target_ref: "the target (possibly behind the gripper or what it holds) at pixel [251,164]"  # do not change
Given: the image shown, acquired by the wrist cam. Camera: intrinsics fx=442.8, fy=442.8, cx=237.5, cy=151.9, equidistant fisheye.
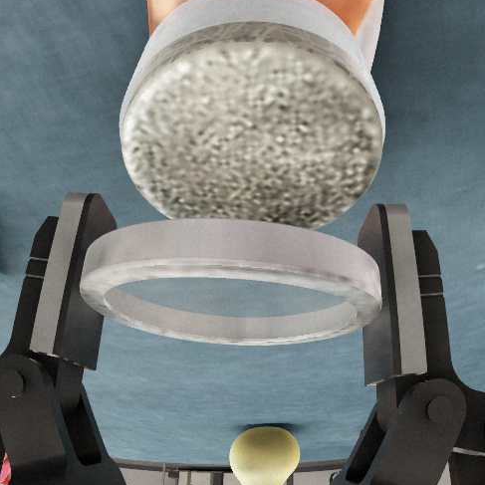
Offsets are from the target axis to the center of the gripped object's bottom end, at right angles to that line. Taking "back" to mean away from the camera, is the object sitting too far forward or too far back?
too far back
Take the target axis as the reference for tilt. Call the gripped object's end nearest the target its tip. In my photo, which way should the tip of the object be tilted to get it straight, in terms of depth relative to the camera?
Away from the camera
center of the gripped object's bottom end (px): [231, 283]
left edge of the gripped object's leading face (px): [91, 271]
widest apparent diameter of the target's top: 262 px
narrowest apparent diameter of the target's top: 197 px
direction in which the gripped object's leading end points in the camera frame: [0.05, -0.81, 0.58]
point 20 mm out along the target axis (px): [249, 241]
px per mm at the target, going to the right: 4.8
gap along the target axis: 17.2 mm
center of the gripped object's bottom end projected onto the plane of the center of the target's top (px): [234, 221]
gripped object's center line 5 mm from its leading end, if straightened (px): [230, 303]
